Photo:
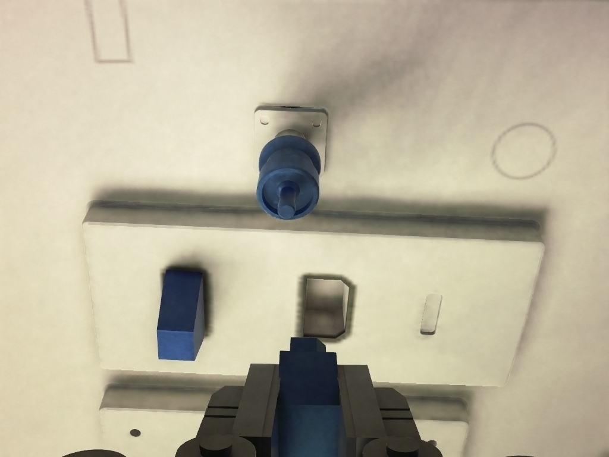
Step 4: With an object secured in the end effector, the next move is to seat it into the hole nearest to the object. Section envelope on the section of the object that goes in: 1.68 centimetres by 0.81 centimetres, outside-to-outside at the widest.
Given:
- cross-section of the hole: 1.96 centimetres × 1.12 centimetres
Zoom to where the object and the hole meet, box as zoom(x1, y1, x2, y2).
zoom(90, 97, 450, 457)
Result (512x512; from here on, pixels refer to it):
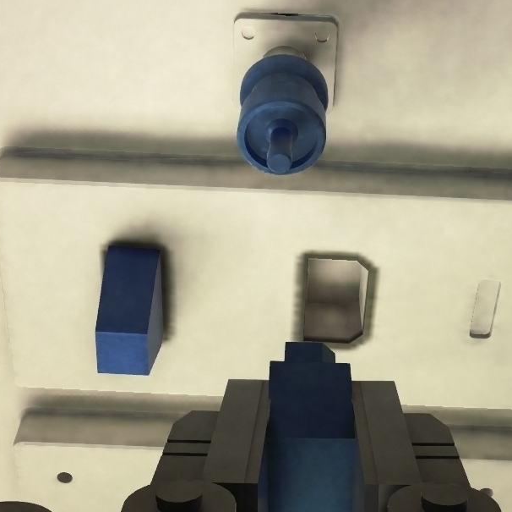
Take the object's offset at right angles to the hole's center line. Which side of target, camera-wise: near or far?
Near.
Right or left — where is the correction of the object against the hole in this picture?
Right
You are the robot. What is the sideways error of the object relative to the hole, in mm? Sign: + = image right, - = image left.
-5 mm
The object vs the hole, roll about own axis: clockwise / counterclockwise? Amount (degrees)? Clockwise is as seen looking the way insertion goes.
3 deg counterclockwise
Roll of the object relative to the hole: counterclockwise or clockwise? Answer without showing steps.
counterclockwise
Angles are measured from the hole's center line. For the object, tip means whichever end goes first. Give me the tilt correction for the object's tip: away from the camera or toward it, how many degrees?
Toward the camera, 7°
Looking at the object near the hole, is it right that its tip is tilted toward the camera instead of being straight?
No
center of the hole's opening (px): x=335, y=302
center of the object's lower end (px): x=309, y=385
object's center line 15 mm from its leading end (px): x=309, y=447
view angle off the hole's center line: 39 deg
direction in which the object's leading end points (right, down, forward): [0.00, -0.43, 0.90]
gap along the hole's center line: 30 mm
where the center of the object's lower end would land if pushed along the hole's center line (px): x=309, y=269
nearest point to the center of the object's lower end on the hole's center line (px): x=340, y=420
